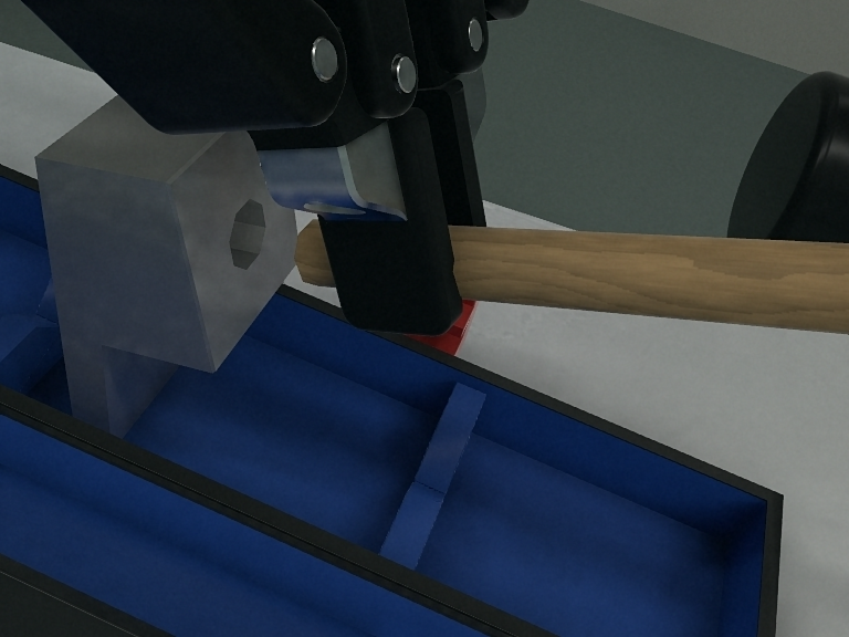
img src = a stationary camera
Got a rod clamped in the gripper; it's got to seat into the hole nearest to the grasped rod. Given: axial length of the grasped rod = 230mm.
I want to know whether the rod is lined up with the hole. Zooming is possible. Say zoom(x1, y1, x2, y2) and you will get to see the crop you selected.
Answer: zoom(200, 160, 350, 310)
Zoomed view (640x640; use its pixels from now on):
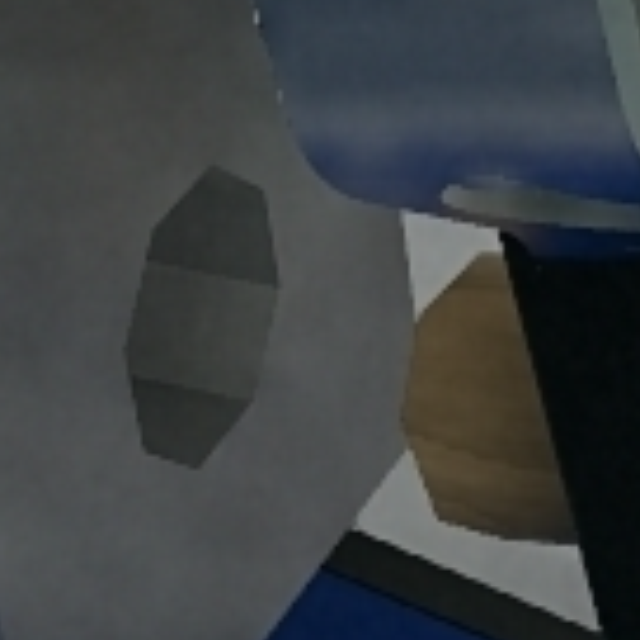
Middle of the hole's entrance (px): (205, 318)
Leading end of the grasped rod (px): (476, 396)
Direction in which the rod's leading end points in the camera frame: [-0.87, -0.09, 0.48]
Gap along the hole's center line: 12 mm
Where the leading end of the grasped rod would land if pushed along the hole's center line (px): (231, 344)
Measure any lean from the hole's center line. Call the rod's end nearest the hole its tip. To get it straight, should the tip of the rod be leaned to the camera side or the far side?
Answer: Lean it 13.5° to the camera side.
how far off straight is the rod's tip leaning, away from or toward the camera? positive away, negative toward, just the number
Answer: +13.5°
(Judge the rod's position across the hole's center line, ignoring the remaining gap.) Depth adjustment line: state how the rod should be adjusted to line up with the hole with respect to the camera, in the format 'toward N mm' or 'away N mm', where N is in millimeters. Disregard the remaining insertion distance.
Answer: toward 3 mm
